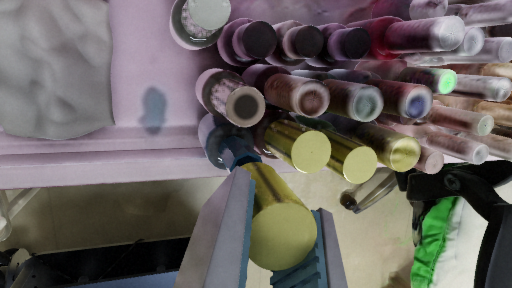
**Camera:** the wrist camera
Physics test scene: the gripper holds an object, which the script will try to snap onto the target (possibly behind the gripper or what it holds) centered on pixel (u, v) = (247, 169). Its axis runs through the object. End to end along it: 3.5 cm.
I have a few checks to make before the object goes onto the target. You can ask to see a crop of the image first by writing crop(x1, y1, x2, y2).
crop(200, 138, 350, 288)
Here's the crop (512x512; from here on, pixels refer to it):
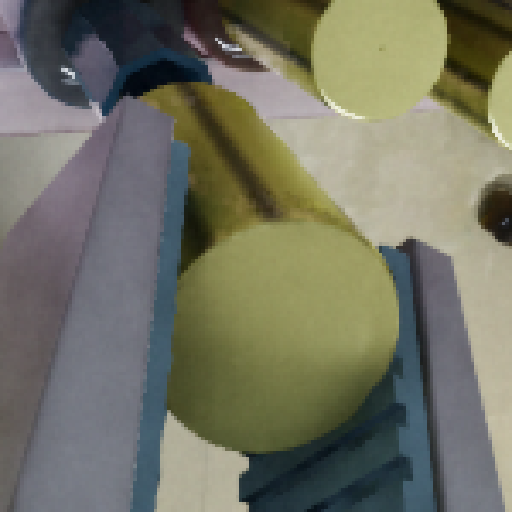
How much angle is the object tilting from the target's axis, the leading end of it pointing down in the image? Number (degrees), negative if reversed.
2
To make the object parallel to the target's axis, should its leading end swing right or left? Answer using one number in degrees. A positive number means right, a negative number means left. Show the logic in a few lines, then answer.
Leading end at [183, 172]
30 mm back along its center line: [261, 308]
If it were straight, that would be at [282, 314]
The difference has a component of 20.8 px left
At about 11.48 px/mm, that's 20.8 / 11.48 = 1.8 mm
Its rear end leans asin(1.8 / 30) = 3° that way, so its leading end points right
=> -3
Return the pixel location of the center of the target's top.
[162, 107]
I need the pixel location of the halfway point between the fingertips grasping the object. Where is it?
[223, 277]
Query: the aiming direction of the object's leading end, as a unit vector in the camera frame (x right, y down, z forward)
[-0.22, -0.24, 0.95]
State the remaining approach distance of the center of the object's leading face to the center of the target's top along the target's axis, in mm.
23.3 mm
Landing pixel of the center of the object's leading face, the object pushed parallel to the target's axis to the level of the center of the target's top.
[135, 101]
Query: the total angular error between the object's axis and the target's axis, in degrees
4 degrees
